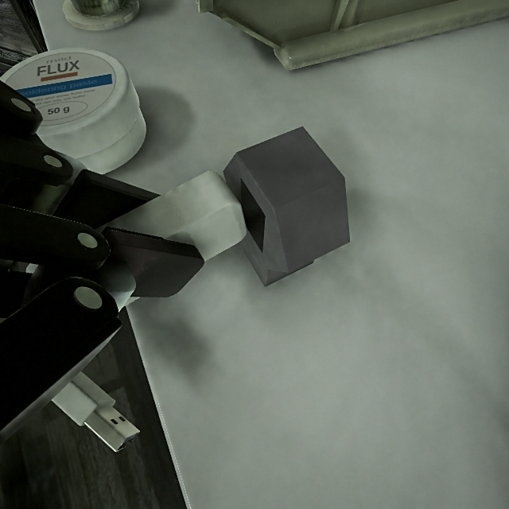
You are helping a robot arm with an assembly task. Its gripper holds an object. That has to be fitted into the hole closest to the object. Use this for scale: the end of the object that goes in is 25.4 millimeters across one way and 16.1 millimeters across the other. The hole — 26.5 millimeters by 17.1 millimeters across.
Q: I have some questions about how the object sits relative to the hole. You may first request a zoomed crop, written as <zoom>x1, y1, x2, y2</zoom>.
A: <zoom>70, 60, 300, 290</zoom>
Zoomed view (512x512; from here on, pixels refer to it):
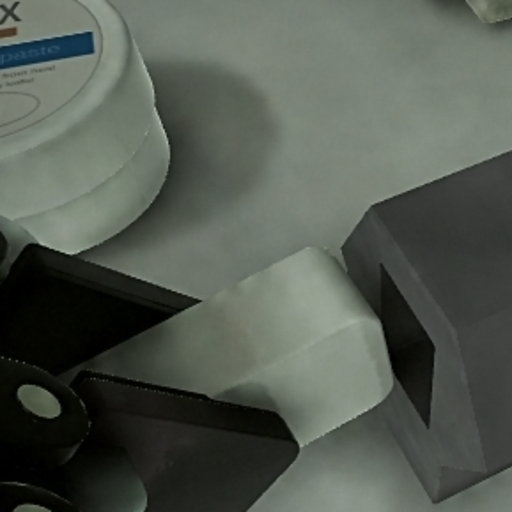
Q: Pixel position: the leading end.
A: (365, 319)
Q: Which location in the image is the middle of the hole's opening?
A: (406, 351)
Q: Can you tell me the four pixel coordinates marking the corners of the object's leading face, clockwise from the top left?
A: (329, 240), (380, 312), (398, 389), (353, 324)
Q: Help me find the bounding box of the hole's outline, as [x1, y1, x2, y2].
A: [379, 260, 435, 431]
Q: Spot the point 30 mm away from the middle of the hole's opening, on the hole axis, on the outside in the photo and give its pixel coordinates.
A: (230, 429)
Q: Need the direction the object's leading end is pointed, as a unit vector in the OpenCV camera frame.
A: [0.86, -0.49, 0.15]
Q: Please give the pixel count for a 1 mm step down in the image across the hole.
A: 6.3
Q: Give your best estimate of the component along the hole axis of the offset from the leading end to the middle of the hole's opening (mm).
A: 3 mm
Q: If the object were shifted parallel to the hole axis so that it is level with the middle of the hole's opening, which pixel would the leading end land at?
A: (384, 311)
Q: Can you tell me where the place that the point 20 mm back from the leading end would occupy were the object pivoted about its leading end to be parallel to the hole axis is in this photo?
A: (249, 368)
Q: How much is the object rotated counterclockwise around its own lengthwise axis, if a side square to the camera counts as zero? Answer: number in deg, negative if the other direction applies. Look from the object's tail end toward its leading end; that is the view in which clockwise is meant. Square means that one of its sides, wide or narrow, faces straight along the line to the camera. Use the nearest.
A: 35
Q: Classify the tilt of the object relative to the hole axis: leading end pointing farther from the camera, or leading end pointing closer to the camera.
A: closer
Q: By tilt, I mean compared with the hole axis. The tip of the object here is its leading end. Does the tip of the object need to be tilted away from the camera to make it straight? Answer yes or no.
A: yes
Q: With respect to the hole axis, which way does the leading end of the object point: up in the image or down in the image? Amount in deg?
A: up, 5°
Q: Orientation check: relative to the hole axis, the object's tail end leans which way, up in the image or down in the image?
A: down
